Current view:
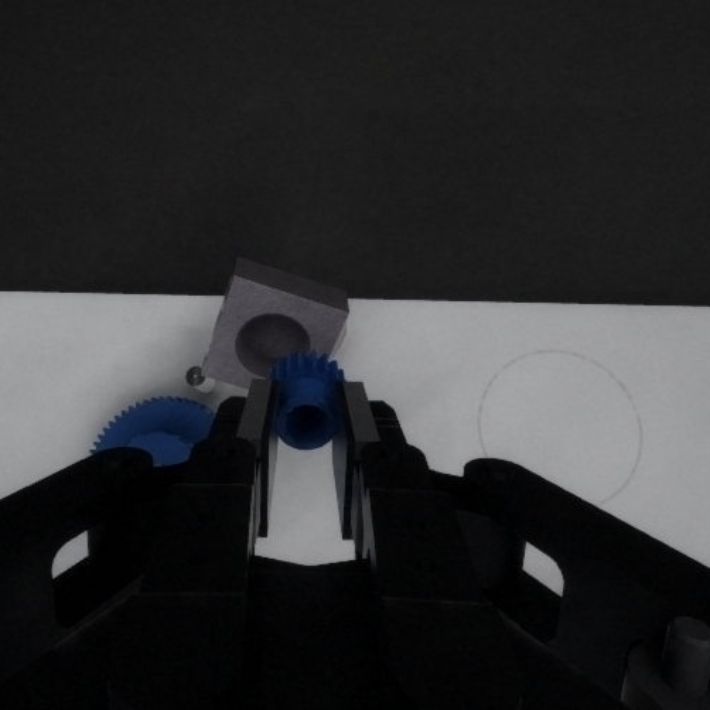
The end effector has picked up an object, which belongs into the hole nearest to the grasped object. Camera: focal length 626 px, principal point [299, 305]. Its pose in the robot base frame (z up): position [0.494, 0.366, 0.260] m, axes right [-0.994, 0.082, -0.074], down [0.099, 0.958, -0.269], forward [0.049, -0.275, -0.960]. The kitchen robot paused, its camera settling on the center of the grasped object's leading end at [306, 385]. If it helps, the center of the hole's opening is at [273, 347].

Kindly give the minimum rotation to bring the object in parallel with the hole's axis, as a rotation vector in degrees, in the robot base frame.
[-6, 0, 0]
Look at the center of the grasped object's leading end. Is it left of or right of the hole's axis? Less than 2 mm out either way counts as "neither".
right
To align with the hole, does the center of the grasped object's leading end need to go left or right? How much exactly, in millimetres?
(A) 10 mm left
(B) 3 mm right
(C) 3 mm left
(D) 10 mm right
A
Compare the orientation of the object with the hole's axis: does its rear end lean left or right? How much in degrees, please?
0.6 degrees left
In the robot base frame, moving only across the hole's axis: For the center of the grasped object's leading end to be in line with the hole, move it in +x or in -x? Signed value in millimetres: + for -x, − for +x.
-10
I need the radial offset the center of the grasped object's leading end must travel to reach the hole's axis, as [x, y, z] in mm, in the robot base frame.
[10.1, -0.6, 0.6]
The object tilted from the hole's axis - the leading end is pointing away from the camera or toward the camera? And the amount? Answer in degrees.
5.7 degrees away
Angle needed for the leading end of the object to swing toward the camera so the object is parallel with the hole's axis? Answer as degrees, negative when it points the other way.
5.7
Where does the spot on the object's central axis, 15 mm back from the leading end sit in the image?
[306, 413]
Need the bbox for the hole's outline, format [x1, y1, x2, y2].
[235, 313, 310, 378]
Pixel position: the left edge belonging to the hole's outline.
[234, 345]
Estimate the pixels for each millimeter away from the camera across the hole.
2.8
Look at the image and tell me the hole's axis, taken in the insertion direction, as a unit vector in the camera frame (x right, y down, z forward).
[0.00, -0.44, 0.90]
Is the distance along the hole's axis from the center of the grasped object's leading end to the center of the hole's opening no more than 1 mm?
no
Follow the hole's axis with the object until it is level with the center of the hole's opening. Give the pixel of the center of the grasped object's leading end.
[305, 346]
